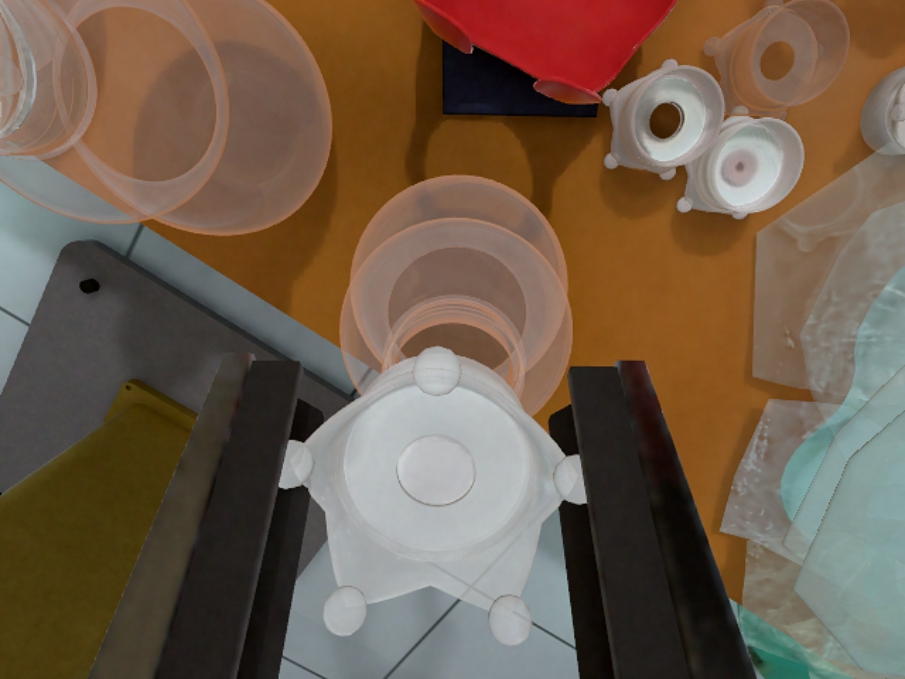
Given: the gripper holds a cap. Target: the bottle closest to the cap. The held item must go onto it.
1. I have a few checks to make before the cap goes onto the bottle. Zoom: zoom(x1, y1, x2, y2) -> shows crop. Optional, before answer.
zoom(280, 270, 650, 640)
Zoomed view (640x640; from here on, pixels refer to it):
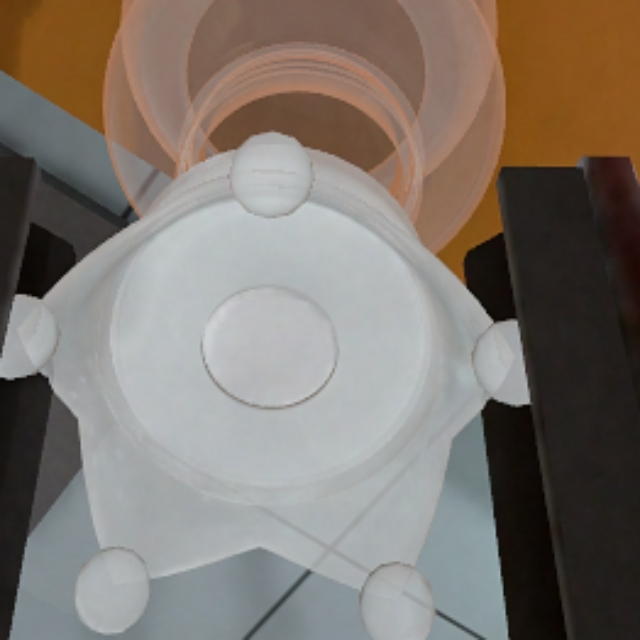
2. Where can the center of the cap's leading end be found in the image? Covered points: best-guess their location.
x=276, y=292
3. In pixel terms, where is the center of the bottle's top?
x=297, y=194
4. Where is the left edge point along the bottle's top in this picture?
x=173, y=184
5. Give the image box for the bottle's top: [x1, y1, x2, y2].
[174, 79, 419, 300]
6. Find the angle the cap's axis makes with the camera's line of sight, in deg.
24.5
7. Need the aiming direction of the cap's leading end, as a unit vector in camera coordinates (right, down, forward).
[0.02, -0.22, 0.98]
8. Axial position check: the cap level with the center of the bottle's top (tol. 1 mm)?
no
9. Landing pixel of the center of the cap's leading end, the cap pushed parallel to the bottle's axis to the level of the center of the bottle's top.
x=283, y=217
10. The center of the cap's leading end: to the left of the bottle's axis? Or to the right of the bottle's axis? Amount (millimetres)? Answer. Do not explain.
1.8 mm left
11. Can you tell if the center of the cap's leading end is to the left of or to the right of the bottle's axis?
left
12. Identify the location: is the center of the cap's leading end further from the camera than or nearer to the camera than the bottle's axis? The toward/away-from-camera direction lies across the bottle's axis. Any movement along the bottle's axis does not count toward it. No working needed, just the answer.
further
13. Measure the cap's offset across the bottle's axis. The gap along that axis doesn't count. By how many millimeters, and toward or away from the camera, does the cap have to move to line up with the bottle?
4.0 mm toward the camera.
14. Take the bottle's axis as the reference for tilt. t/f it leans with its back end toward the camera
true
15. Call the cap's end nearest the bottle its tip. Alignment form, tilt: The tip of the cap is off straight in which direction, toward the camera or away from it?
The tip is off straight by 6.5° away from the camera.
